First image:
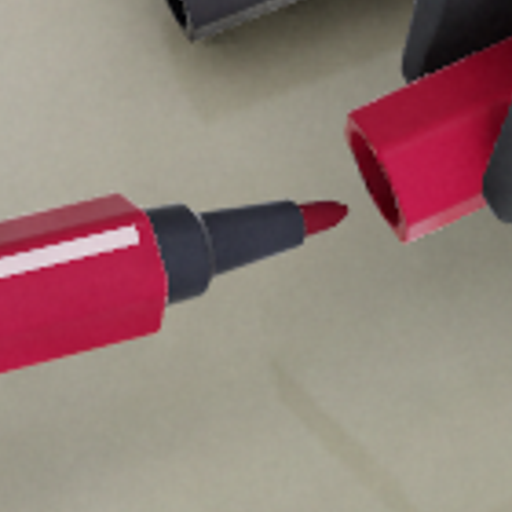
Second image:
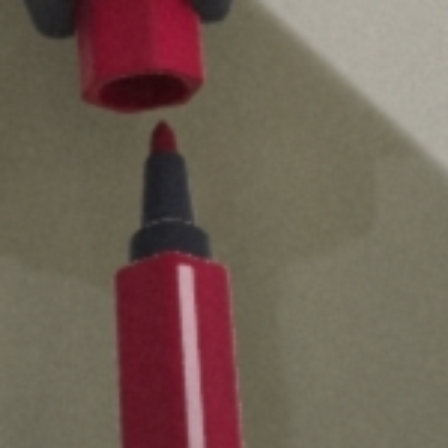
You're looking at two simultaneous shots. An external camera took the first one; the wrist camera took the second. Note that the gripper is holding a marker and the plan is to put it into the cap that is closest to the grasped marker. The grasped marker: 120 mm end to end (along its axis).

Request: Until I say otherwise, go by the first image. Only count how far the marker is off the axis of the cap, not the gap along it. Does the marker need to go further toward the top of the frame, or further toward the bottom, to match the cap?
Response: Further toward the top
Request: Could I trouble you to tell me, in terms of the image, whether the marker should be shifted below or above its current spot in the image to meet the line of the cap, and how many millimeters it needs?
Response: Above, 1.2 mm
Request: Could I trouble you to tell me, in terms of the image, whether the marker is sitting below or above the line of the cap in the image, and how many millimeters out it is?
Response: Below, 1.2 mm
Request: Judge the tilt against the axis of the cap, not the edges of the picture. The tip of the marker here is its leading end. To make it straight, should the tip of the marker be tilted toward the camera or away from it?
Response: The tip should be tilted 12° toward the camera.
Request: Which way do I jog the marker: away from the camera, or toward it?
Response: away
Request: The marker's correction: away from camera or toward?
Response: Away from the camera.
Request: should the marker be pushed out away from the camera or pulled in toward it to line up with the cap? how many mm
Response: pushed out away from the camera, 0.9 mm
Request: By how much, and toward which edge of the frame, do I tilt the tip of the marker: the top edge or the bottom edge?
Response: 10° toward the top edge
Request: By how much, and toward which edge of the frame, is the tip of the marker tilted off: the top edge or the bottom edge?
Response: 10° toward the bottom edge
